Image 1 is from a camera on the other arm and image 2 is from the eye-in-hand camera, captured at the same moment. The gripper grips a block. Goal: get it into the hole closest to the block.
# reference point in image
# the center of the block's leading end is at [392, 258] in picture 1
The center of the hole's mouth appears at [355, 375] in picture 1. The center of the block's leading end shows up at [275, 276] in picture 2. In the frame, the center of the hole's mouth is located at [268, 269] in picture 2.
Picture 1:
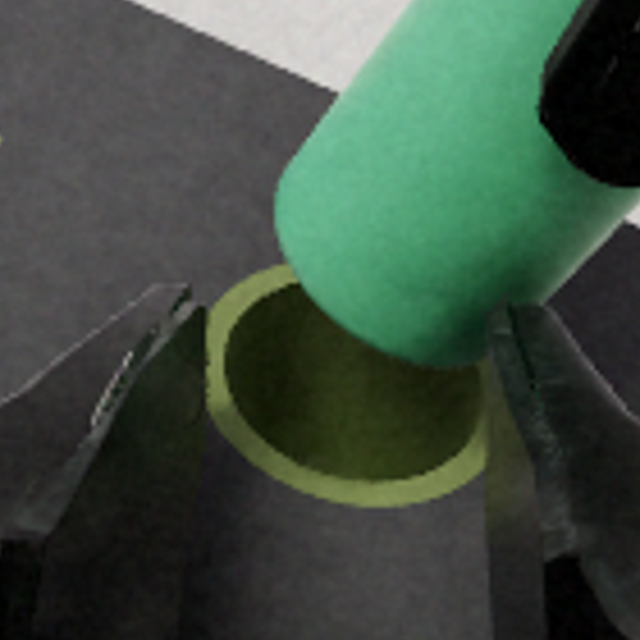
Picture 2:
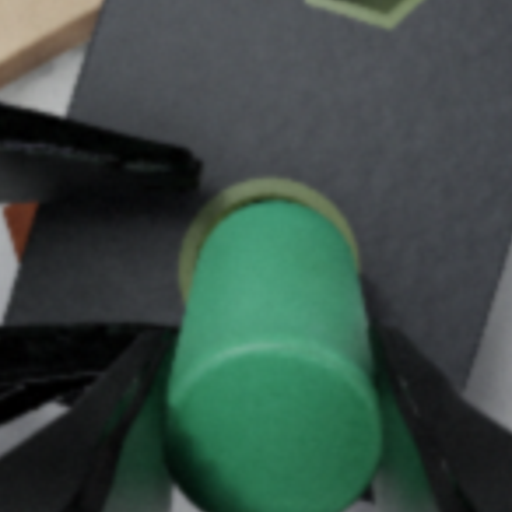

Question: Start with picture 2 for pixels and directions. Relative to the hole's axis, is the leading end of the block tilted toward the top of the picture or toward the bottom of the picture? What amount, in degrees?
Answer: Up, 18°
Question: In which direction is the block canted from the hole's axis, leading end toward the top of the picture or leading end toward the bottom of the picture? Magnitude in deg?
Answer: Up, 18°
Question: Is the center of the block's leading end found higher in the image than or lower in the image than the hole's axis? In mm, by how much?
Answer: 0 mm
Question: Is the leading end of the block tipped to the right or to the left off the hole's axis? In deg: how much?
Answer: 0°
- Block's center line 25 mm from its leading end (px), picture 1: [515, 113]
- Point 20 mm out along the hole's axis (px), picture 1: [390, 260]
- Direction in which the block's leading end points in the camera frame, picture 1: [-0.51, 0.64, 0.57]
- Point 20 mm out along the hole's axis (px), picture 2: [267, 275]
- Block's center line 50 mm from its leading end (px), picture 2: [273, 402]
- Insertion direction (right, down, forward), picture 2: [0.03, 0.02, 1.00]
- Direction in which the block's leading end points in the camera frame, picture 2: [0.03, -0.29, 0.96]
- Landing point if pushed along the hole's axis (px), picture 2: [276, 271]
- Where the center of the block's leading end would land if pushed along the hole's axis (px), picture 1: [359, 366]
